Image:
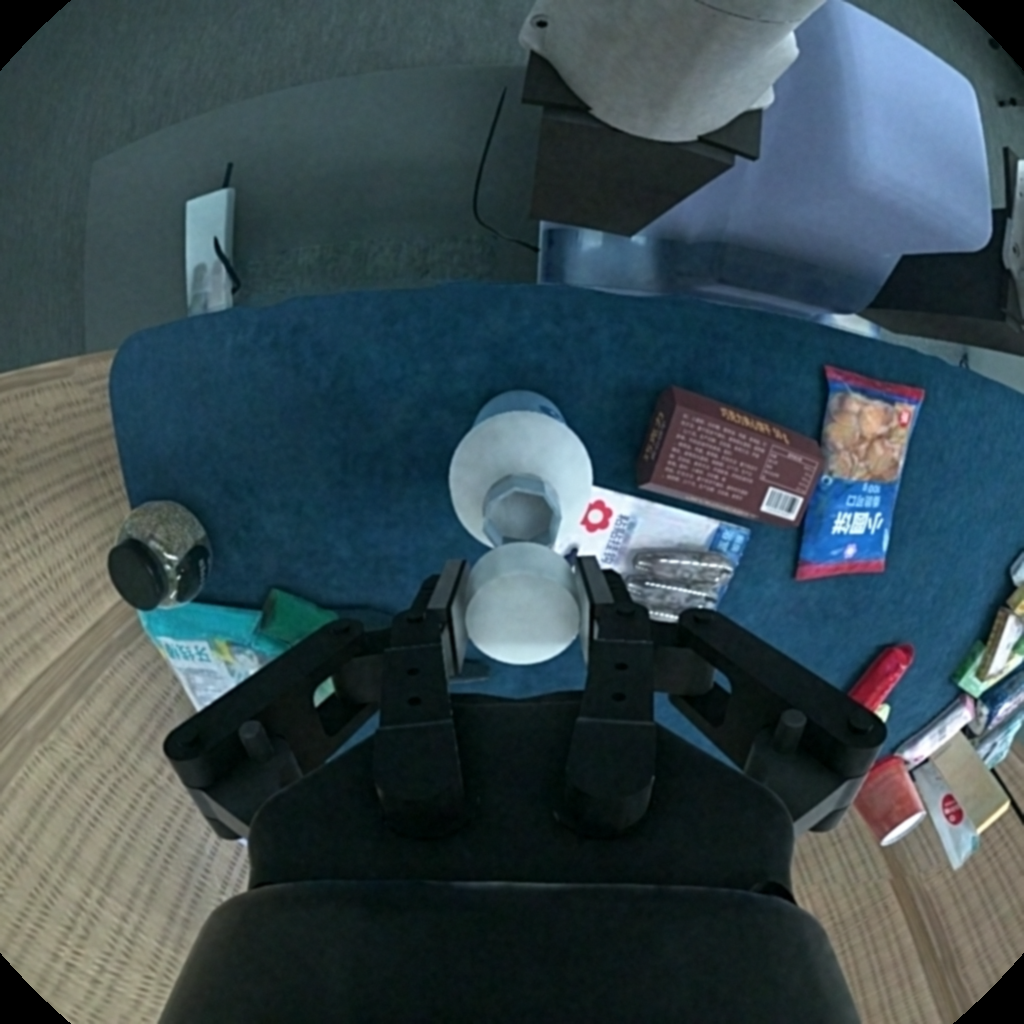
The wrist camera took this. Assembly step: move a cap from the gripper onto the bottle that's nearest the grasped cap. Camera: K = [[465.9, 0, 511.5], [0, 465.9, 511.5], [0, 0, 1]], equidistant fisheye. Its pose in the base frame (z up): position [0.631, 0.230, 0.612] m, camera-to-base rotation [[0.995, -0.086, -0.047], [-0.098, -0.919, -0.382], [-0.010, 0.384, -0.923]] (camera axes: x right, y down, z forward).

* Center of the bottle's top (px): [521, 524]
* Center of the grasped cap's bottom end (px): [522, 590]
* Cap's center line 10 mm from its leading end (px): [522, 608]
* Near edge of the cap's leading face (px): [521, 542]
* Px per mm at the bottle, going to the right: 2.7
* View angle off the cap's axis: 34°
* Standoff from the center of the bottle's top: 3.04 cm
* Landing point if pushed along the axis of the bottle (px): [521, 548]
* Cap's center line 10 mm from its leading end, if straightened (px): [522, 607]
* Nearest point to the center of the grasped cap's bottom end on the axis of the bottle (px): [522, 563]

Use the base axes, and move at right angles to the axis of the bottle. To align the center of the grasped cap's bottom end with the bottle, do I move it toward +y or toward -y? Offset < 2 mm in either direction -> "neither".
+y

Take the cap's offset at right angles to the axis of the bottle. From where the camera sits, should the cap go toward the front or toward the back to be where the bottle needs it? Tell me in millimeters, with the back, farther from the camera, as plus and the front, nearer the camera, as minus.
-10.0 mm

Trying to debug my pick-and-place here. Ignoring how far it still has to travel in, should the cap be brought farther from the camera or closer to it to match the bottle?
Closer

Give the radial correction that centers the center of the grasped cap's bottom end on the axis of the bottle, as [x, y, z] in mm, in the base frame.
[1.1, 10.0, 0.0]

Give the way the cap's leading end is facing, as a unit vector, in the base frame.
[0.00, 0.03, -1.00]

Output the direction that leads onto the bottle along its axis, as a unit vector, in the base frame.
[0.00, 0.00, -1.00]

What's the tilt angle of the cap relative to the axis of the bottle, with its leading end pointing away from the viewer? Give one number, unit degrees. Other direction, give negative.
-2

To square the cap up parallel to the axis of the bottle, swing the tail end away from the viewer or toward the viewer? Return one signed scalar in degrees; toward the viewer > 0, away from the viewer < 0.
2
